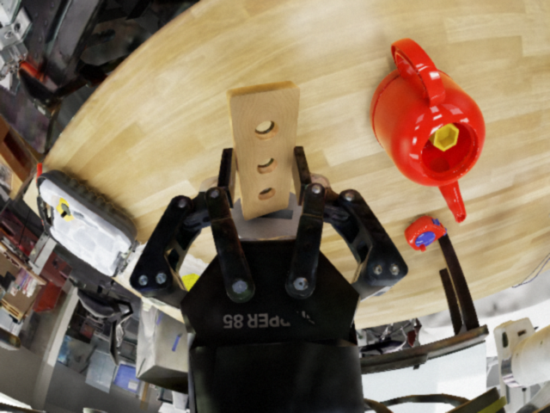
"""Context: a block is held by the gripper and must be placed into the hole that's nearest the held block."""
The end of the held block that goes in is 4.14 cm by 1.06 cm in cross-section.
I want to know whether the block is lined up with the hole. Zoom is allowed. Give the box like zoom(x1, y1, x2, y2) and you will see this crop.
zoom(190, 0, 440, 250)
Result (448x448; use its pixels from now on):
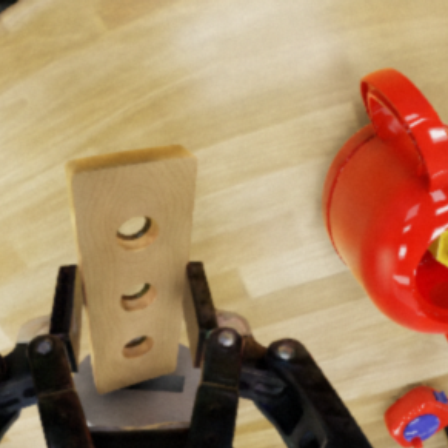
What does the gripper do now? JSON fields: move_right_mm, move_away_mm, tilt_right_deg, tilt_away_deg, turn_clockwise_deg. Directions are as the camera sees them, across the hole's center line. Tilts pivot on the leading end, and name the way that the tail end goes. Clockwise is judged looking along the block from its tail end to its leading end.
{"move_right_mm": 3.1, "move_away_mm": 0.5, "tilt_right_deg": 0, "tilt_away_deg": 8, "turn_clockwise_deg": 27}
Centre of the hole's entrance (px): [142, 381]
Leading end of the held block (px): [136, 376]
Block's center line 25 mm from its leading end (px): [135, 343]
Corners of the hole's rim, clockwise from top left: [102, 370], [185, 376], [184, 393], [99, 387]
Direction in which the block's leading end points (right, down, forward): [-0.02, 0.60, 0.80]
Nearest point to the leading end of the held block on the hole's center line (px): [142, 375]
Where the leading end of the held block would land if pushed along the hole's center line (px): [136, 382]
